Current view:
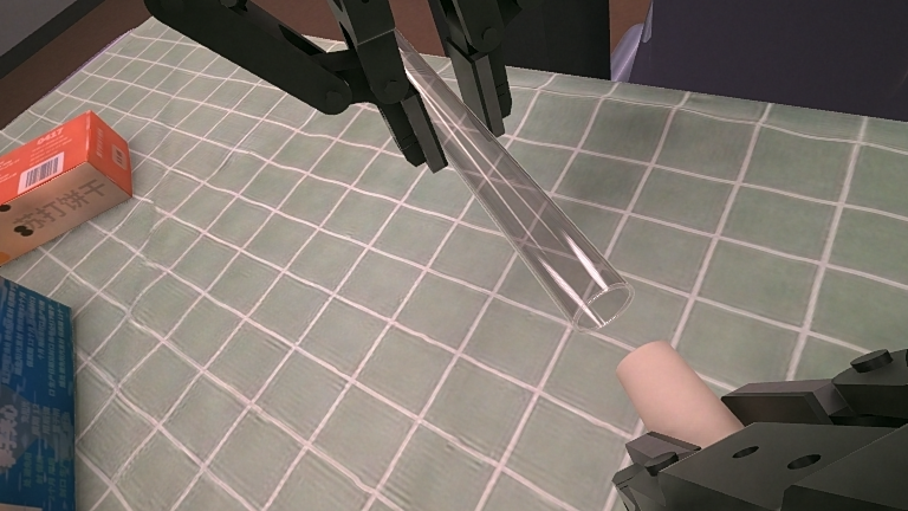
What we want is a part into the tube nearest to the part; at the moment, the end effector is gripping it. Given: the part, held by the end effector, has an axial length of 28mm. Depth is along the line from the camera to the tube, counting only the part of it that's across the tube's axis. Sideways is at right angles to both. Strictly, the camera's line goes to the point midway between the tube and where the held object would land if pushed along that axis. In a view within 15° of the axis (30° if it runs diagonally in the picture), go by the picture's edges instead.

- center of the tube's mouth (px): (605, 310)
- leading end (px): (641, 358)
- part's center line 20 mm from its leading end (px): (693, 429)
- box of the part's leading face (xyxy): [614, 339, 669, 377]
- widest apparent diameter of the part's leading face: 62 px
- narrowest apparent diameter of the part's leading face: 24 px
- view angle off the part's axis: 68°
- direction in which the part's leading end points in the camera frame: [-0.33, -0.67, 0.67]
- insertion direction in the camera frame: [-0.42, -0.66, 0.62]
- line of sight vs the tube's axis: 66°
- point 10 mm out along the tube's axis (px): (628, 338)
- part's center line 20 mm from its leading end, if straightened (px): (698, 427)
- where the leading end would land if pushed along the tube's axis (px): (603, 311)

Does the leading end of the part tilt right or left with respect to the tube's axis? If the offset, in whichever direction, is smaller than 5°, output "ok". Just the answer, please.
ok

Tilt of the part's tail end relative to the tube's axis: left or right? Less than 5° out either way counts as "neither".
neither

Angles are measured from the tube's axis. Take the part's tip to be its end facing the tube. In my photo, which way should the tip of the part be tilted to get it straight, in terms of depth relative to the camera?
Toward the camera

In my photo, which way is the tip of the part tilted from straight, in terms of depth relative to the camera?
Away from the camera
